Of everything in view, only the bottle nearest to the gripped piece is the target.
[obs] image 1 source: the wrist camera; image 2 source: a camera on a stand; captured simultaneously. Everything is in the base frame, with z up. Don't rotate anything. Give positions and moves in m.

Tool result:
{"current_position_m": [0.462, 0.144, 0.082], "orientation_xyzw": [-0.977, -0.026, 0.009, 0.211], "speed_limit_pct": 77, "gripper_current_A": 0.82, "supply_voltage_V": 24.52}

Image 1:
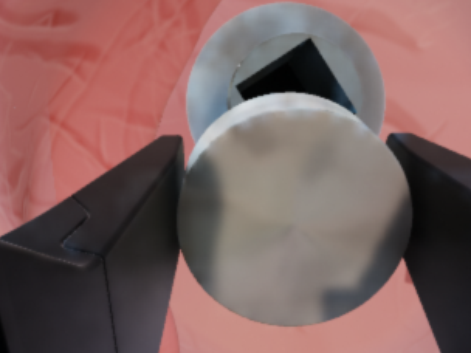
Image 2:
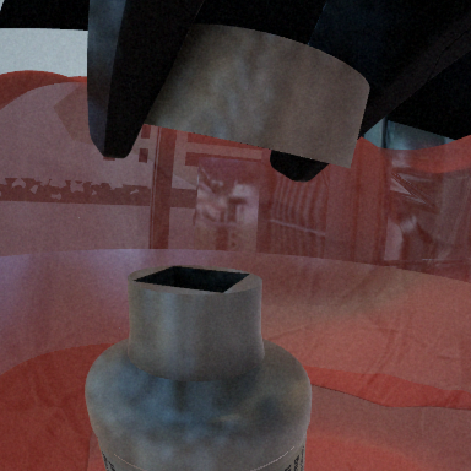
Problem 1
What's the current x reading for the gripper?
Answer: 0.462
